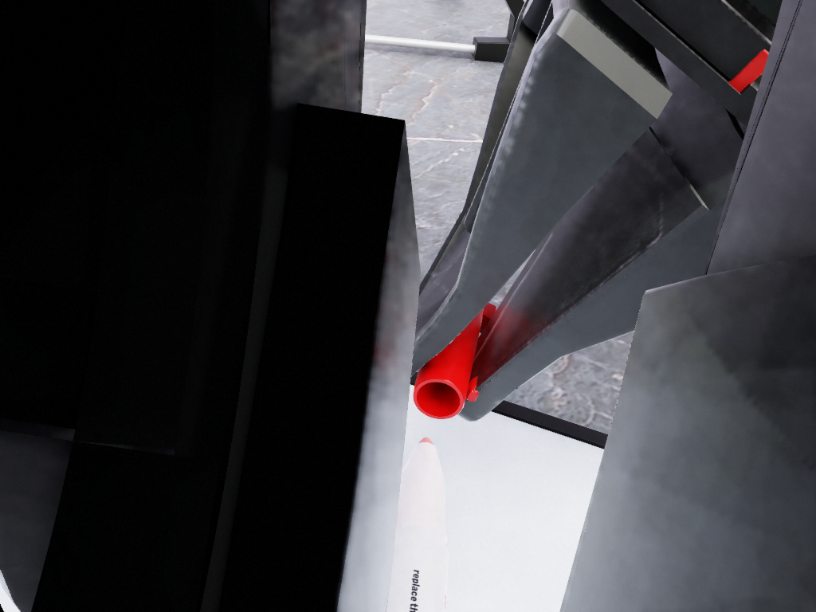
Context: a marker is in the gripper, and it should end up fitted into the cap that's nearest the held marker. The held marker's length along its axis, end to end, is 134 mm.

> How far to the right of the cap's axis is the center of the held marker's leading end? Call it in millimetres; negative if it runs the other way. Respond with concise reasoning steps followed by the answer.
Leading end at (426, 440), cap at (438, 399)
Gap along the axis ≈ 14.2 mm
Pushed straight in, it lands at (437, 392)
Its miss has a component of 1.8 px to the left
Scale that way ≈ 5.02 px/mm
Offset = 1.8 / 5.02 = 0.4 mm
Final answer: -0.4
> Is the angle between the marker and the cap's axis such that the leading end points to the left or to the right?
left
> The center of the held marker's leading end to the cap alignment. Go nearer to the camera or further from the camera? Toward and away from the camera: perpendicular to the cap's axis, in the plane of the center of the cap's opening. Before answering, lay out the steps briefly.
Leading end at (426, 440), cap at (438, 399)
Gap along the axis ≈ 14.2 mm
Pushed straight in, it lands at (437, 392)
Its miss has a component of 6.7 px nearer to the camera
Scale that way ≈ 3.88 px/mm
Offset = 6.7 / 3.88 = 1.7 mm
Final answer: further
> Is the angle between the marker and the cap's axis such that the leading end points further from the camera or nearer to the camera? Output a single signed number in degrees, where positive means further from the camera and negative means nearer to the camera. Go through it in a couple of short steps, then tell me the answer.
If it were straight, the marker would be seen about 43° from end-on
It's seen about 31° from end-on
Its rear end leans 43 - 31 = 12° nearer to the camera, so its leading end points further from the camera
Final answer: 12
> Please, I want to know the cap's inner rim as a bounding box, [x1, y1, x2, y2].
[416, 381, 459, 416]
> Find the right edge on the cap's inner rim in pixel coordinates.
(459, 404)
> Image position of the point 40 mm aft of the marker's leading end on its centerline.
(411, 586)
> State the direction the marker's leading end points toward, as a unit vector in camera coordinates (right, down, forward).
[0.07, -0.37, 0.93]
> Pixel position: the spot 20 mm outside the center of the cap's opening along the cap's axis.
(421, 468)
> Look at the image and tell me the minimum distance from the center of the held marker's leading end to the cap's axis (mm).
1.8 mm
